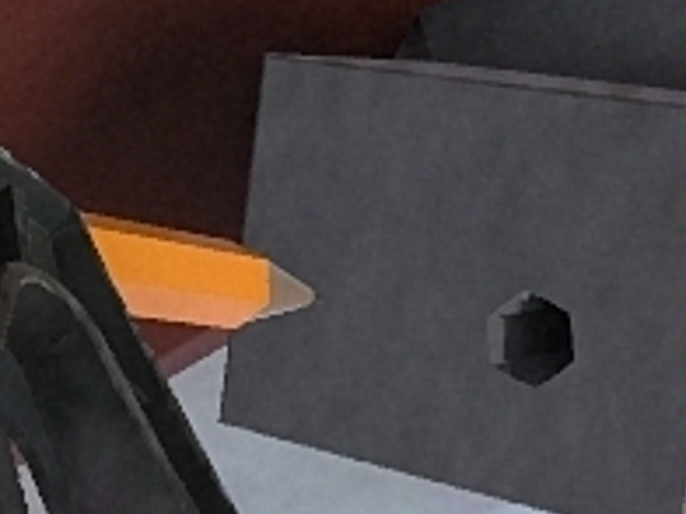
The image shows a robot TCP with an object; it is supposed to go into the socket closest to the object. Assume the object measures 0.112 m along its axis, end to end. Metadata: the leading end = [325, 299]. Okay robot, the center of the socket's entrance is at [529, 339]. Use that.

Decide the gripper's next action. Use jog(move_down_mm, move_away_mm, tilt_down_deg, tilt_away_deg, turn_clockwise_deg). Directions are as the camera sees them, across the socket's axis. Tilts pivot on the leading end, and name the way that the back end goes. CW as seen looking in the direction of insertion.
jog(7.2, -6.3, 8, 3, 0)
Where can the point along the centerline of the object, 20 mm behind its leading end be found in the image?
[216, 282]
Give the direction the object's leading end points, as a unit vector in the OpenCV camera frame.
[0.66, 0.10, 0.75]
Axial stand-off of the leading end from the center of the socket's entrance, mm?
28.7 mm
